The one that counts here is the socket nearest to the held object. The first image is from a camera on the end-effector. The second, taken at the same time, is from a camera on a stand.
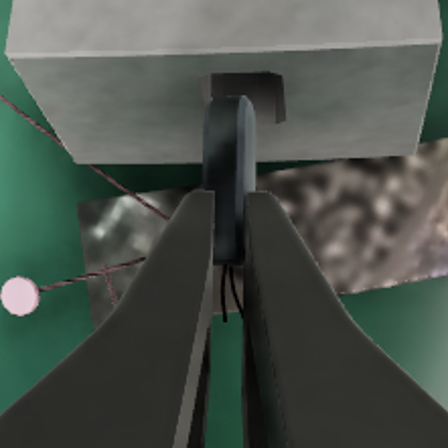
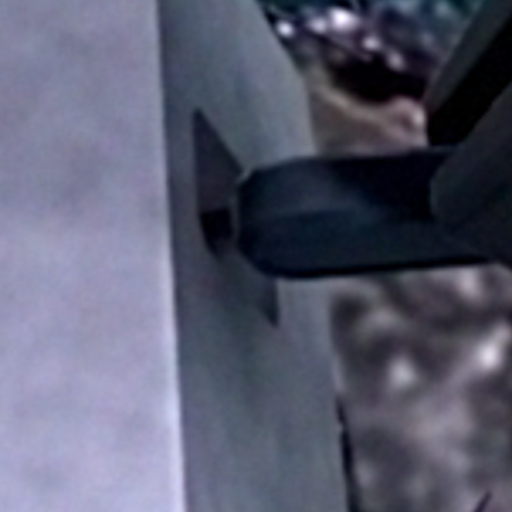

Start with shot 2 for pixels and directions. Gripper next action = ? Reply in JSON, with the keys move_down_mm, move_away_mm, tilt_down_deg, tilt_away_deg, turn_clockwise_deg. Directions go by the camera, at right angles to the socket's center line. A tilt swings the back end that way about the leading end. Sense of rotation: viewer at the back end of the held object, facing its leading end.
{"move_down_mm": -0.2, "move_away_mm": 2.6, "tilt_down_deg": -7, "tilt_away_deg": -9, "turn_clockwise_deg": 5}
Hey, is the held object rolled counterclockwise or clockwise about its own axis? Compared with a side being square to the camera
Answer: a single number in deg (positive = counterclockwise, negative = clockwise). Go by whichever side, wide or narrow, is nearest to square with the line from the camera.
-23
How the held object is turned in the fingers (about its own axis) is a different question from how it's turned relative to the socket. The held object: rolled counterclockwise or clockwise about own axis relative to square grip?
Counterclockwise
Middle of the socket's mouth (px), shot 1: (244, 100)
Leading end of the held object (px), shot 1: (231, 96)
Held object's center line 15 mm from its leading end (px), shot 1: (229, 213)
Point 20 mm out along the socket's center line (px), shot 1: (243, 249)
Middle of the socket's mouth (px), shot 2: (238, 222)
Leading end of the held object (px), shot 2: (234, 226)
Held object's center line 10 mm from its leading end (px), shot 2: (386, 213)
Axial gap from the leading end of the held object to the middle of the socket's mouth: 0.0 cm
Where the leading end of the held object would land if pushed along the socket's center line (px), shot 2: (228, 227)
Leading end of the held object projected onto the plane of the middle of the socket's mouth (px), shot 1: (231, 93)
